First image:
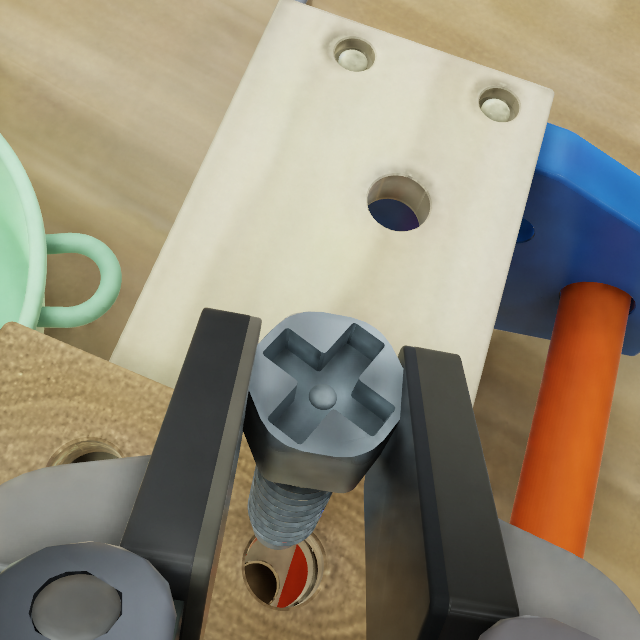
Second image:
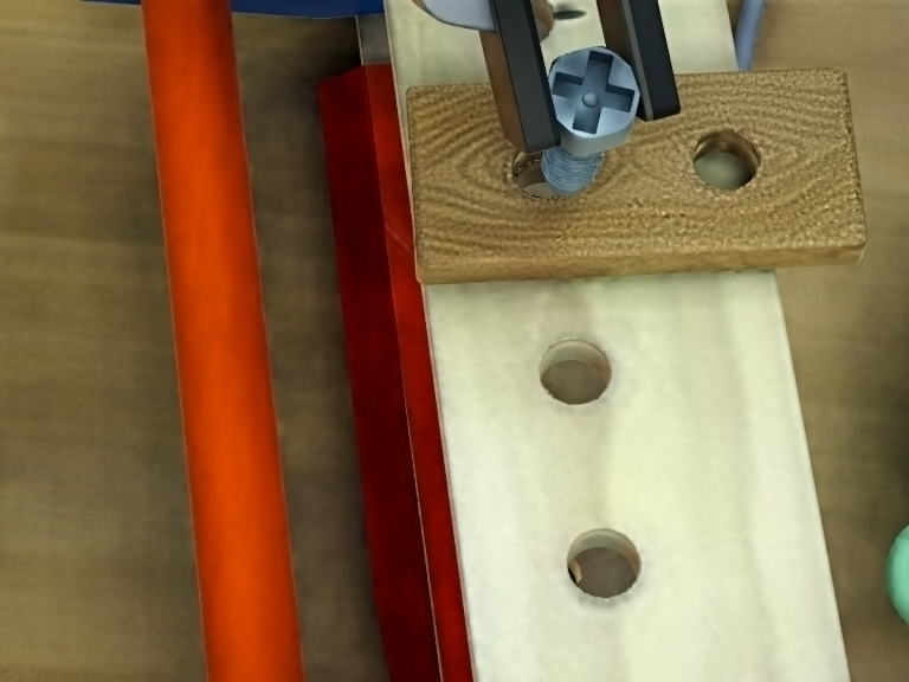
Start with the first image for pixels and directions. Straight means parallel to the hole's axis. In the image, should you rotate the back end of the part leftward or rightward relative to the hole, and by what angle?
Leftward, 2°
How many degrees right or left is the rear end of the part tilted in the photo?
2° right.
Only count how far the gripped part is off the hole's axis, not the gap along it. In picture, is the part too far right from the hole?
No
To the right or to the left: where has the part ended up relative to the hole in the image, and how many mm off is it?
To the left, 2 mm
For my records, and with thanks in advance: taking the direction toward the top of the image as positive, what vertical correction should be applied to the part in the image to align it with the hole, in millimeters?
-6 mm
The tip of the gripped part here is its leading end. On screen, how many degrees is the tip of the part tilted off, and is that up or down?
10°, down
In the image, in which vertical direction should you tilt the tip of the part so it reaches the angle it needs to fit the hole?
Up
